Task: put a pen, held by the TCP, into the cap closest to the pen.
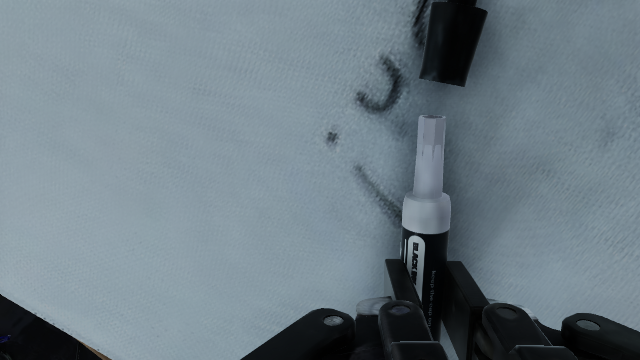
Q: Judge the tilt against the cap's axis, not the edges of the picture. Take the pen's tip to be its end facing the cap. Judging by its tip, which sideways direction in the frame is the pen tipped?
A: Left

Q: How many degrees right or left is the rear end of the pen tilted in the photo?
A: 10° right.

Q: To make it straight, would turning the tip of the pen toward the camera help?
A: No

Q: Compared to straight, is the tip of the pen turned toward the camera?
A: Yes
